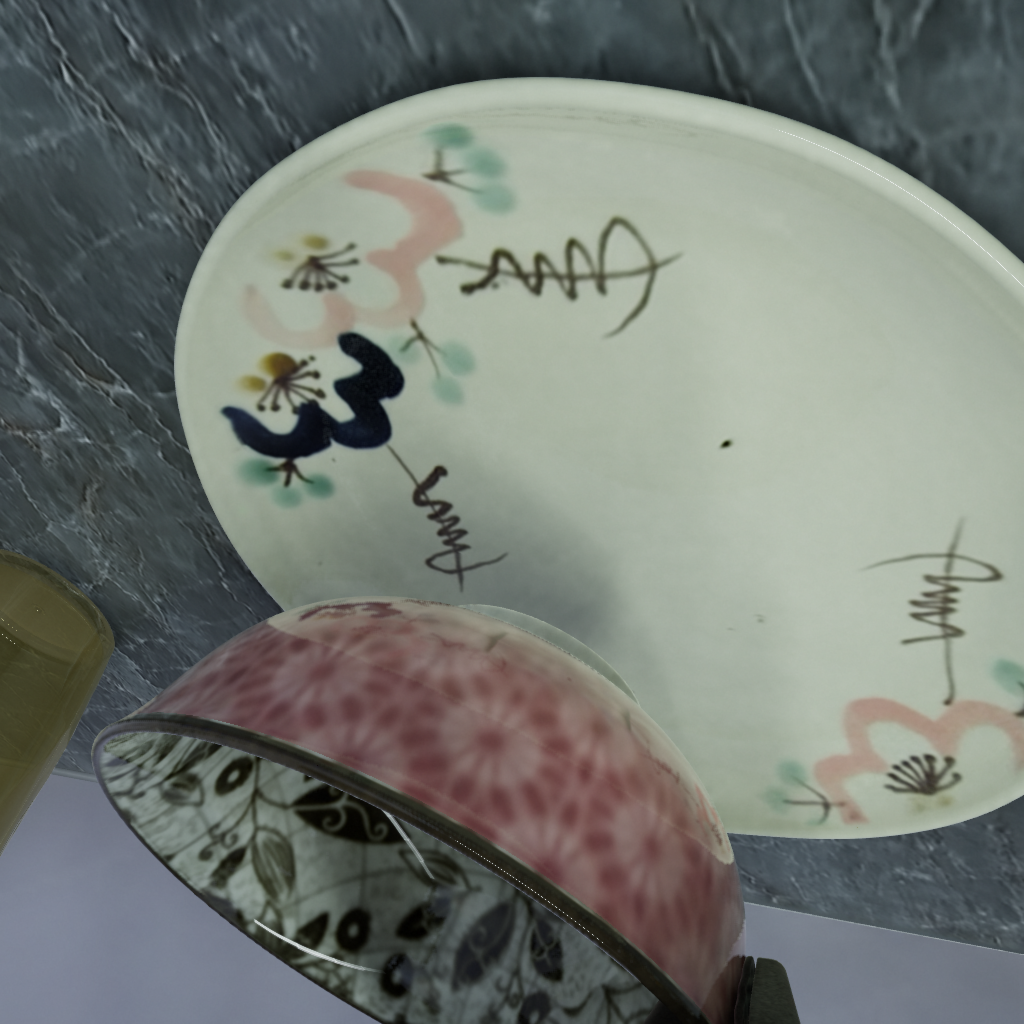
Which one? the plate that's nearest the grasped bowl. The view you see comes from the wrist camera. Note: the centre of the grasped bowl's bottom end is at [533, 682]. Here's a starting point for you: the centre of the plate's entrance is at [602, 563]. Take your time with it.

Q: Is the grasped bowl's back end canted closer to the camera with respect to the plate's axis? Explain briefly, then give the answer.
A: If it were straight, the grasped bowl would be seen about 58° from end-on
It's seen about 62° from end-on
Its back end leans 62 - 58 = 4° farther from the camera, so its leading end points closer to the camera
So: No
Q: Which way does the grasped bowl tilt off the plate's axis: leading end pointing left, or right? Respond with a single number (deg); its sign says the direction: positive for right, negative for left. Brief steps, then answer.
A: Leading end at [533, 682]
50 mm back along its center line: [407, 916]
If it were straight, that would be at [432, 922]
The difference has a component of 26.5 px left
At about 6.04 px/mm, that's 26.5 / 6.04 = 4.4 mm
Its back end leans asin(4.4 / 50) = 5° that way, so its leading end points right
So: 5
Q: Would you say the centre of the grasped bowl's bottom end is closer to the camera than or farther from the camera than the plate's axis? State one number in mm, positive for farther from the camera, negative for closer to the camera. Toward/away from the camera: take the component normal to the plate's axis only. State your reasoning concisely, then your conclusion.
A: Leading end at [533, 682], plate at [602, 563]
Gap along the axis ≈ 28.0 mm
Pushed straight in, it lands at [577, 578]
Its miss has a component of 23.8 px farther from the camera
Scale that way ≈ 3.0 px/mm
Offset = 23.8 / 3.0 = 7.9 mm
So: 7.9
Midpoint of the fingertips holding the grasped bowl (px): [734, 1006]
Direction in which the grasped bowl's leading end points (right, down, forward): [0.43, -0.69, 0.58]
